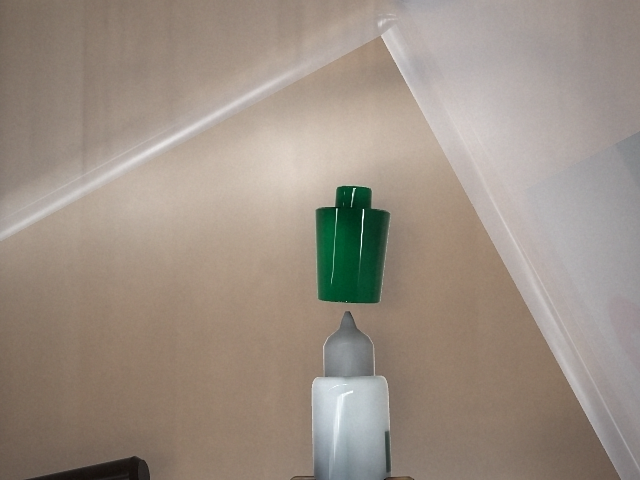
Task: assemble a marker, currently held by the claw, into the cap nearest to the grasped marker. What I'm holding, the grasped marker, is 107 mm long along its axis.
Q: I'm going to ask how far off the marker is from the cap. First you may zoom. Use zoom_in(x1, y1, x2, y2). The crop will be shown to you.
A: zoom_in(200, 240, 440, 480)
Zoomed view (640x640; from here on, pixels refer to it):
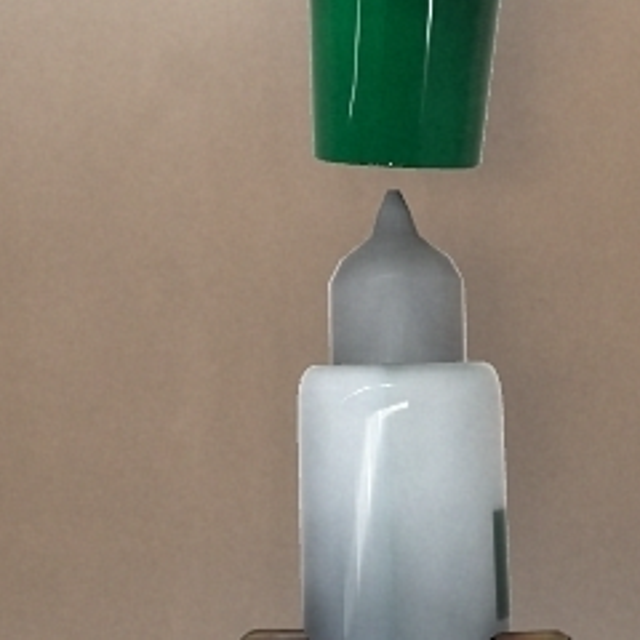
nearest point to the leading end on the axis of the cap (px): [395, 188]
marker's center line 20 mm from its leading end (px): [400, 422]
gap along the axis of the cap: 0.23 cm
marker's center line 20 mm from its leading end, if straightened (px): [382, 418]
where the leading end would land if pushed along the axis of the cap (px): [394, 164]
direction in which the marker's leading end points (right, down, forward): [-0.02, -0.98, 0.20]
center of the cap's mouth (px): [396, 163]
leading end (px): [393, 190]
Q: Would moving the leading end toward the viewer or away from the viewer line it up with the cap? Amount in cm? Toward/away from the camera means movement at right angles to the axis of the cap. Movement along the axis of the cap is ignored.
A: Can't tell exactly from this view: somewhere between 0.00 cm and 1.90 cm away. I'd look again from closer, or from another side.
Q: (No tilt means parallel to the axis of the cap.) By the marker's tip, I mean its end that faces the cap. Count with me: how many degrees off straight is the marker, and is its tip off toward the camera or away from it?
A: 9 degrees, away from the camera.
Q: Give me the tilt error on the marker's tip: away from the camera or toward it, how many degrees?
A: Away from the camera, 9°
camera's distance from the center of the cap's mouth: 16.2 cm
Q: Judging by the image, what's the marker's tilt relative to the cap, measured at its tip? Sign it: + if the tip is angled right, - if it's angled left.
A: -5°
